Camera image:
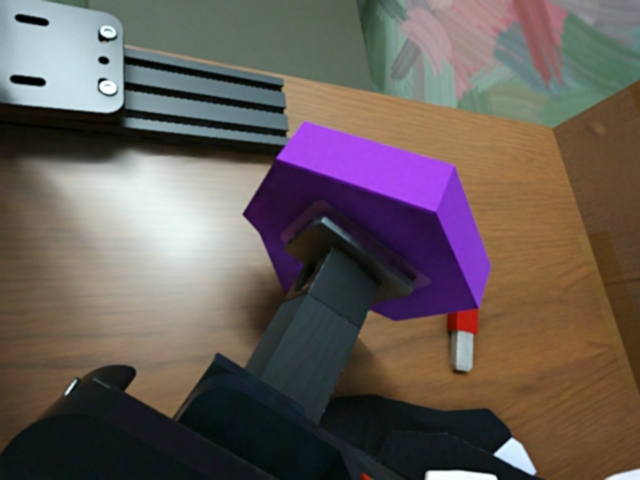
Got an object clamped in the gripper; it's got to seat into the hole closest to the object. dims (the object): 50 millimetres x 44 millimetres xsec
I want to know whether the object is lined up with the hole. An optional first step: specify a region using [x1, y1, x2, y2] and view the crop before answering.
[230, 210, 490, 470]
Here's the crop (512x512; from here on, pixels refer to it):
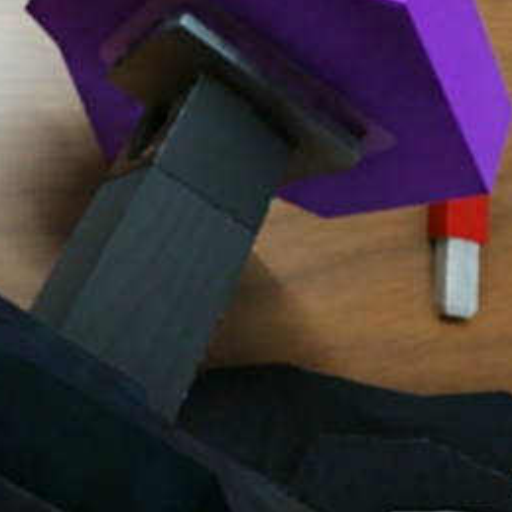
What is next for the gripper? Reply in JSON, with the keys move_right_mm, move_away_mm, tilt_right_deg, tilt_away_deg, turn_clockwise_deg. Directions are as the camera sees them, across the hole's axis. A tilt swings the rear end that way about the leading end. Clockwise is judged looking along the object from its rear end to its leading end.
{"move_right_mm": -0.1, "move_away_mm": 5.0, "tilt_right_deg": 0, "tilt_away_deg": 0, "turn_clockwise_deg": -1}
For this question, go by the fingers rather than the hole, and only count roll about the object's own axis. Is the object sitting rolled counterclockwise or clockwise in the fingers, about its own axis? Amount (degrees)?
clockwise, 0.6 deg
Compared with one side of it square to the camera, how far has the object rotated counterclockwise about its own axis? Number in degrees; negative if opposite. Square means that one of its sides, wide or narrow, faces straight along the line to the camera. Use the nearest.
-18.4
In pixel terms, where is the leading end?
(230, 99)
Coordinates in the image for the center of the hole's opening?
(232, 94)
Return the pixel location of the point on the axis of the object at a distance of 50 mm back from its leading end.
(126, 300)
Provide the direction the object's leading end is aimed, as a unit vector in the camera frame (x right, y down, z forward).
[0.45, -0.77, 0.46]
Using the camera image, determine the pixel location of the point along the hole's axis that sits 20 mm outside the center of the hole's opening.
(196, 164)
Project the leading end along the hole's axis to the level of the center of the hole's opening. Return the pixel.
(237, 85)
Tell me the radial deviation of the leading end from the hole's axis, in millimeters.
5 mm
